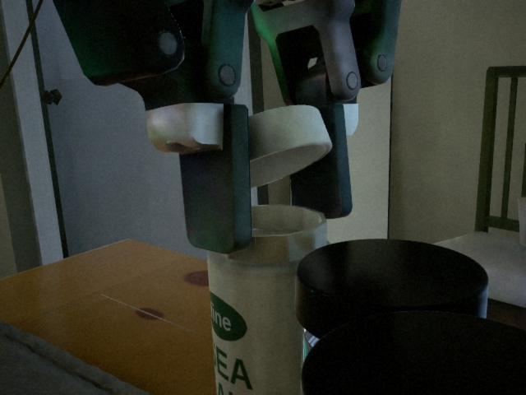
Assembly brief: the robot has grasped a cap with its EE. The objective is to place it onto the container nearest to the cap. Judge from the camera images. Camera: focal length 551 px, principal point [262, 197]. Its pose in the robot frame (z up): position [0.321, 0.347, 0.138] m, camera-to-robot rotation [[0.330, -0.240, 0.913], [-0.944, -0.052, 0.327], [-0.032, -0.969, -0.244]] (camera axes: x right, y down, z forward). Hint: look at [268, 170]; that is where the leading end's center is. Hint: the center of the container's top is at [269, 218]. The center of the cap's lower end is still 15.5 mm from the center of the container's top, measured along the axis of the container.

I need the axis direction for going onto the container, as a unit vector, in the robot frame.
[0.00, 0.00, -1.00]
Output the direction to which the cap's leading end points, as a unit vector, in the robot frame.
[-0.27, -0.41, -0.87]
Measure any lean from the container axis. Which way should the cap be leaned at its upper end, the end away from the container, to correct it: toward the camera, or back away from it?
Toward the camera
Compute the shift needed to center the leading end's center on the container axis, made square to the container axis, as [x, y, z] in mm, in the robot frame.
[-0.1, 0.2, 0.0]
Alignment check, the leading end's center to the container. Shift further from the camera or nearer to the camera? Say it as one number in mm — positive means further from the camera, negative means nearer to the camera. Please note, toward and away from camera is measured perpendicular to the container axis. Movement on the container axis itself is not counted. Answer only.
0.0
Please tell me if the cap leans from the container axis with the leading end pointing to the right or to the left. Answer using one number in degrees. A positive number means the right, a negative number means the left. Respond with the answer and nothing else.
+18
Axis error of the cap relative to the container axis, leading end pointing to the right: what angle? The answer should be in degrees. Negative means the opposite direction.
+18
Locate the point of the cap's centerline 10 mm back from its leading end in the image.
[258, 140]
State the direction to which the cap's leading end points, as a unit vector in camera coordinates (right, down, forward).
[0.33, 0.93, -0.17]
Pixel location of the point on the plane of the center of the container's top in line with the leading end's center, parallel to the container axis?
[270, 218]
